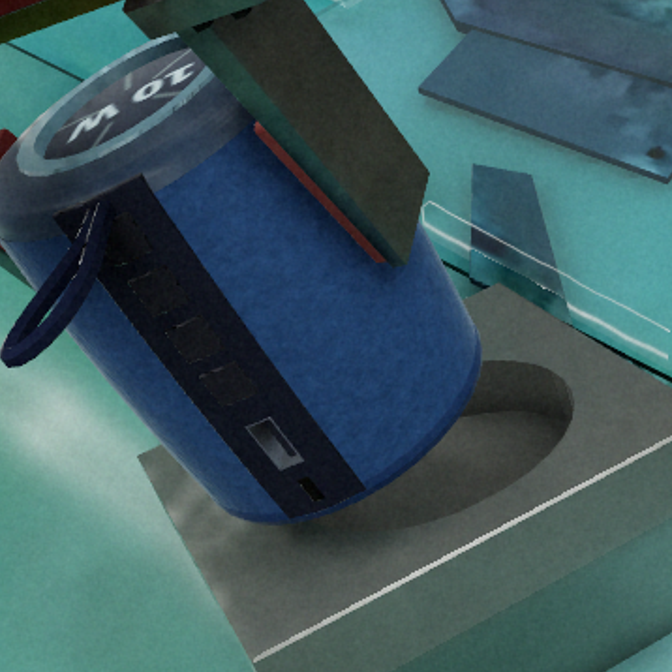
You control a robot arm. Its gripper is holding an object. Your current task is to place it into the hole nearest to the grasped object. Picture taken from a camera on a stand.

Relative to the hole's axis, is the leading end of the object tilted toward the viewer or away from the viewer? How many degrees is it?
away, 6 degrees

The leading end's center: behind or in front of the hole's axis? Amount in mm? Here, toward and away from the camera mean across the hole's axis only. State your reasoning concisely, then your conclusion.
Leading end at (345, 412), hole at (428, 439)
Gap along the axis ≈ 19.7 mm
Pushed straight in, it lands at (373, 479)
Its miss has a component of 16.6 px toward the viewer
Scale that way ≈ 1.89 px/mm
Offset = 16.6 / 1.89 = 8.8 mm
Answer: in front, 8.8 mm

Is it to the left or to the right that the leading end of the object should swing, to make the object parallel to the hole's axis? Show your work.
Leading end at (345, 412)
50 mm back along its center line: (231, 248)
If it were straight, that would be at (267, 222)
The difference has a component of 42.4 px to the left
At about 4.6 px/mm, that's 42.4 / 4.6 = 9.2 mm
Its back end leans asin(9.2 / 50) = 11° that way, so its leading end points to the right
Answer: left

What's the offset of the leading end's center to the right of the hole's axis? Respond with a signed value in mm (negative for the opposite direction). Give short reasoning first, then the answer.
Leading end at (345, 412), hole at (428, 439)
Gap along the axis ≈ 19.7 mm
Pushed straight in, it lands at (373, 479)
Its miss has a component of 65.9 px to the left
Scale that way ≈ 4.01 px/mm
Offset = 65.9 / 4.01 = 16.4 mm
Answer: -16.4
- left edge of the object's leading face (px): (213, 489)
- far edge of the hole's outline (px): (402, 380)
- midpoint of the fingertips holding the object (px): (248, 253)
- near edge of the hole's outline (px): (461, 511)
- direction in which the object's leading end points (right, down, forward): [0.41, 0.68, 0.60]
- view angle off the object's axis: 60 degrees
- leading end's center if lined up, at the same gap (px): (403, 373)
